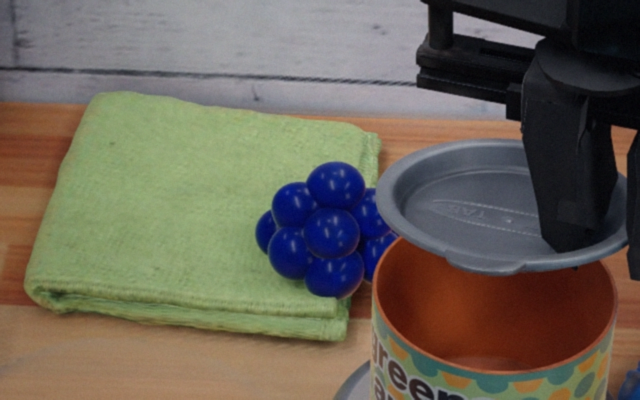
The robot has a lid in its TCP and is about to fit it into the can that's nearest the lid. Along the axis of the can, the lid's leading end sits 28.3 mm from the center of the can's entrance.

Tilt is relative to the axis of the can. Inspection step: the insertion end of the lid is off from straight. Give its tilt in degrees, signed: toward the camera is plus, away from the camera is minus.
11°
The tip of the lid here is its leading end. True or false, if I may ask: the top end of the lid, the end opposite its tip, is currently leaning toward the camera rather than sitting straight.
False
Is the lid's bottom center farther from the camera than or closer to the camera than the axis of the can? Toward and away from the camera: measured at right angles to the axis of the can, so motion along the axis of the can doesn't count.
closer
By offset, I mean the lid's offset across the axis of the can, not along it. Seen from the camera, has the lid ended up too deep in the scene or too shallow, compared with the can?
Too shallow
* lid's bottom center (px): (508, 221)
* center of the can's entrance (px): (494, 289)
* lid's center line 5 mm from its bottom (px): (509, 203)
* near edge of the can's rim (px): (485, 370)
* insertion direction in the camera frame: [-0.02, 0.78, 0.63]
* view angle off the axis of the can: 49°
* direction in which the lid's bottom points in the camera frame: [-0.03, 0.88, 0.47]
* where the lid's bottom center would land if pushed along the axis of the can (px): (499, 307)
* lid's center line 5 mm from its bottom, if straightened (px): (510, 205)
